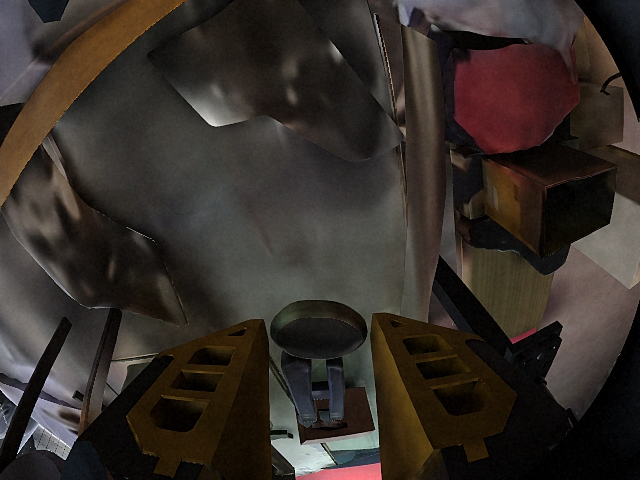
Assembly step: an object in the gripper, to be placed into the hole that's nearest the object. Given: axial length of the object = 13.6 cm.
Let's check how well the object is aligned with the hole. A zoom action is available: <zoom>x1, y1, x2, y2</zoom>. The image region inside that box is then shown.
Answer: <zoom>240, 330, 390, 480</zoom>
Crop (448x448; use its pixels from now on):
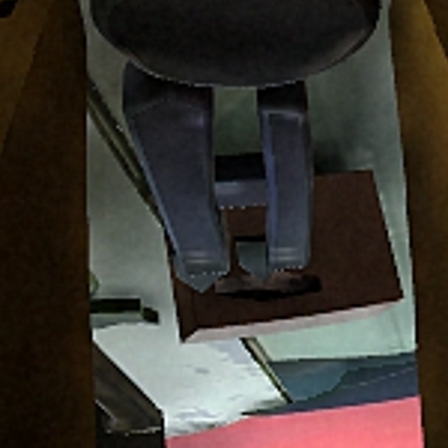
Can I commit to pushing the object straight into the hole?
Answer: Not yet. Tilt the object's tail end 15° right, pivoting on its leading end. Move the object 14.7 mm right and 5.9 mm up in the image. Then push it straight in.
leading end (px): (233, 285)
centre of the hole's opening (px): (269, 286)
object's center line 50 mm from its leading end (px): (221, 217)
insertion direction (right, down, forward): [-0.23, 0.73, 0.64]
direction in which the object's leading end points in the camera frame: [0.04, 0.76, 0.64]
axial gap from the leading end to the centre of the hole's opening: 23.7 mm
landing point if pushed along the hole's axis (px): (211, 305)
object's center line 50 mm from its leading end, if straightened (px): (297, 223)
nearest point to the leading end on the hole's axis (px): (296, 264)
